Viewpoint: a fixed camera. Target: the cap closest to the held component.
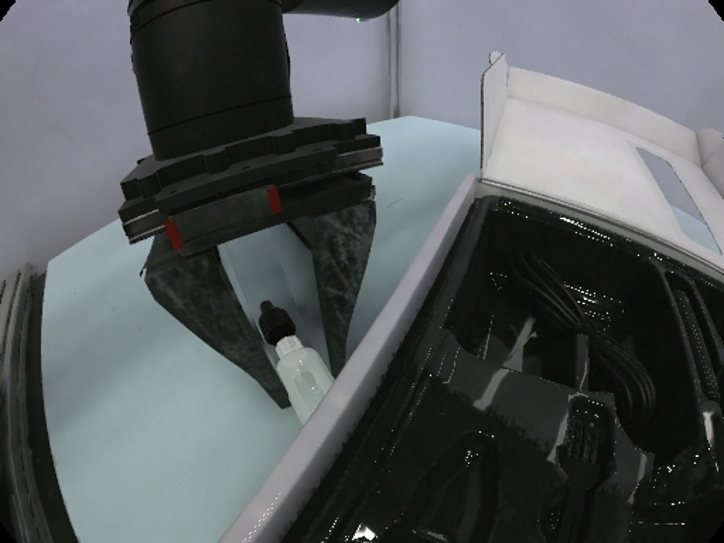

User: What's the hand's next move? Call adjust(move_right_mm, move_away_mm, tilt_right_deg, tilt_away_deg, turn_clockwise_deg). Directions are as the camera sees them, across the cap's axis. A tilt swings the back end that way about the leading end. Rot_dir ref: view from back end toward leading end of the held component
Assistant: adjust(-0.4, -0.4, 1, -1, 0)
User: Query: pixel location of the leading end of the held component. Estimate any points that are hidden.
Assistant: (287, 344)
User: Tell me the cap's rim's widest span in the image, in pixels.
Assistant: 28 px
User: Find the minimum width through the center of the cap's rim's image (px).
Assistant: 19 px
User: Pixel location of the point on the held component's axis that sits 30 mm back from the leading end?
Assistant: (315, 395)
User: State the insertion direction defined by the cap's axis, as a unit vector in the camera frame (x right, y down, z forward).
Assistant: [-0.53, -0.53, 0.66]
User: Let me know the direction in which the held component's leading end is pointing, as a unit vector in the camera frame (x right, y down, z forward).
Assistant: [-0.52, -0.55, 0.66]
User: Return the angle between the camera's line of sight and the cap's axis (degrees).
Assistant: 49°
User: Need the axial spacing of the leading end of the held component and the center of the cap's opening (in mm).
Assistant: 7 mm
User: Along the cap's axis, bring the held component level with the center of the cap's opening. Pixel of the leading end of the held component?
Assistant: (282, 334)
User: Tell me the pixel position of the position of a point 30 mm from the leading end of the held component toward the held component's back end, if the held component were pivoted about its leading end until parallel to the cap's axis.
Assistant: (316, 394)
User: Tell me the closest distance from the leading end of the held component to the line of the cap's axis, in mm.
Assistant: 1 mm
